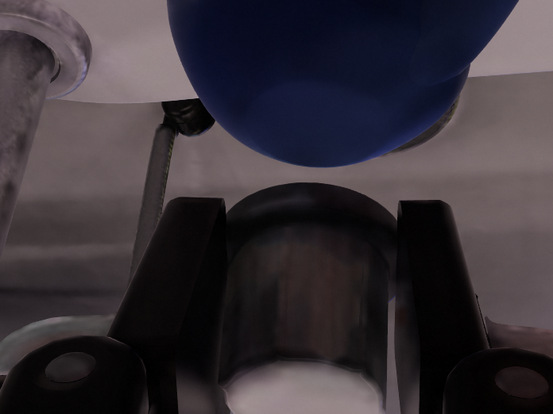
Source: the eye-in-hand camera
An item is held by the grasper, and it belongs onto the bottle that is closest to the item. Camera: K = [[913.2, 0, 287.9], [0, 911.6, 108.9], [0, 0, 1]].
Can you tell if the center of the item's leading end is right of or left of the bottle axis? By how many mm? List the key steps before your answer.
Leading end at (310, 244), bottle at (318, 126)
Gap along the axis ≈ 24.7 mm
Pushed straight on, it lands at (320, 105)
Its miss has a component of 1.1 px right
Scale that way ≈ 6.39 px/mm
Offset = 1.1 / 6.39 = 0.2 mm
Answer: 0.2 mm right
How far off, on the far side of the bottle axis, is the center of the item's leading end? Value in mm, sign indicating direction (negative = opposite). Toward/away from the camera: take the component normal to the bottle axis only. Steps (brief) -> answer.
Leading end at (310, 244), bottle at (318, 126)
Gap along the axis ≈ 24.7 mm
Pushed straight on, it lands at (320, 105)
Its miss has a component of 20.8 px closer to the camera
Scale that way ≈ 3.94 px/mm
Offset = 20.8 / 3.94 = 5.3 mm
Answer: -5.3
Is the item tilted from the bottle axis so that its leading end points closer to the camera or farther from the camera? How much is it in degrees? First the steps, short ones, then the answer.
Leading end at (310, 244)
20 mm back along its center line: (304, 373)
If it were straight, that would be at (301, 385)
The difference has a component of 9.9 px closer to the camera
At about 3.17 px/mm, that's 9.9 / 3.17 = 3.1 mm
Its back end leans asin(3.1 / 20) = 9° that way, so its leading end points farther from the camera
Answer: 9° farther
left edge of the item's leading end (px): (216, 238)
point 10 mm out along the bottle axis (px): (314, 178)
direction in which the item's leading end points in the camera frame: [0.06, -0.68, 0.73]
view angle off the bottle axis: 53°
